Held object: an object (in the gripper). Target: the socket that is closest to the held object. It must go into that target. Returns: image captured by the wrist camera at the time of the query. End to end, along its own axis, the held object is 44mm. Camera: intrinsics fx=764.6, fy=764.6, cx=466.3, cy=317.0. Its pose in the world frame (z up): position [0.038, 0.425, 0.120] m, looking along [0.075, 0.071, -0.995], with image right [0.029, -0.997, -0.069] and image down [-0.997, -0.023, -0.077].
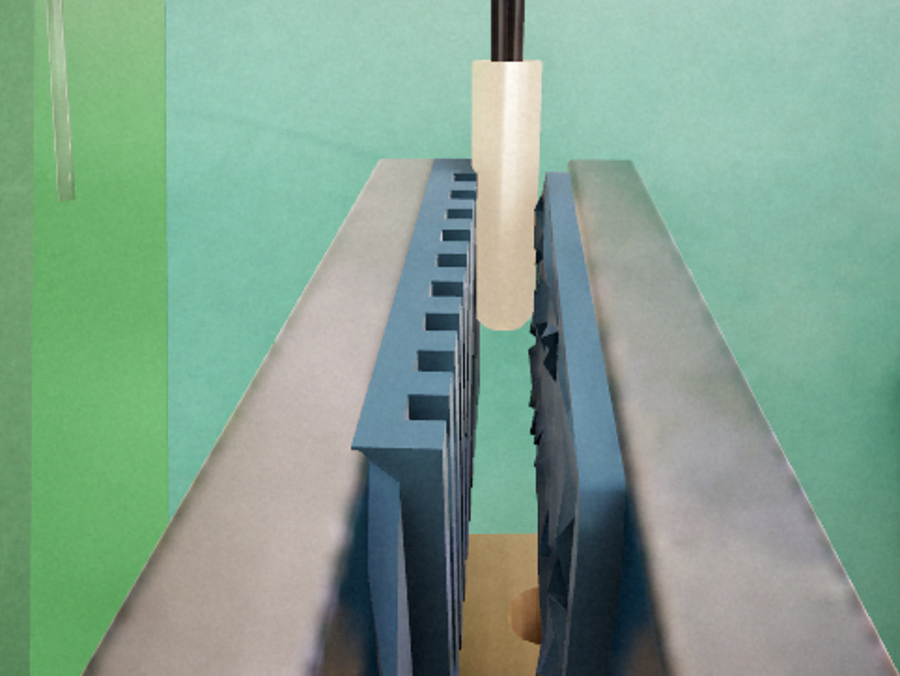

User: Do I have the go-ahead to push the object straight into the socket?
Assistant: No. Tilt the object's rear end 3.1 degrees left and 2.5 degrees closer to the camera, pivoting on its leading end. Move the object 3 mm right and 9 mm closer to the camera. Then slide it straight in.
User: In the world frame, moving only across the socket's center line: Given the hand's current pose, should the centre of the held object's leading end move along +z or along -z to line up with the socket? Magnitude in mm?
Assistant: 8 mm +z
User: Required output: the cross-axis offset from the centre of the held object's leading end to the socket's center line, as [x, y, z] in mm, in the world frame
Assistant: [-4.0, -3.3, 8.1]
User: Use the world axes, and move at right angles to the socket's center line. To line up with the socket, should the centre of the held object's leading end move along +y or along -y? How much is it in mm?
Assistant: 3 mm -y
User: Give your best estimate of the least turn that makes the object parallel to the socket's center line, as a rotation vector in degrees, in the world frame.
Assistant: [-1, -3, 3]
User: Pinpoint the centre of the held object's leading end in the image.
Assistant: [502, 323]
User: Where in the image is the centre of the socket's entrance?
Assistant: [545, 614]
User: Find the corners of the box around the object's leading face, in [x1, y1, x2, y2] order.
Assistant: [472, 313, 533, 334]
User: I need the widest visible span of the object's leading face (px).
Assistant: 61
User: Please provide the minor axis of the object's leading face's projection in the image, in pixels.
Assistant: 21
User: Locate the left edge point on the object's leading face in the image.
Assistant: [472, 322]
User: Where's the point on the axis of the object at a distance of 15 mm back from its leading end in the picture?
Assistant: [505, 160]
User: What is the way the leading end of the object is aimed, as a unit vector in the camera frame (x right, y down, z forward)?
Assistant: [0.00, 0.94, 0.34]
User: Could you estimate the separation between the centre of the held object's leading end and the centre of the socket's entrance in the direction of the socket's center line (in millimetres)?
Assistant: 26
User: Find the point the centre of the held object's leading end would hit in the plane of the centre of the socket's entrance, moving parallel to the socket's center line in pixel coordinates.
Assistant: [512, 551]
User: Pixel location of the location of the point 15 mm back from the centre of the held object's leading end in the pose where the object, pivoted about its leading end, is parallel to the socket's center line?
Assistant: [495, 161]
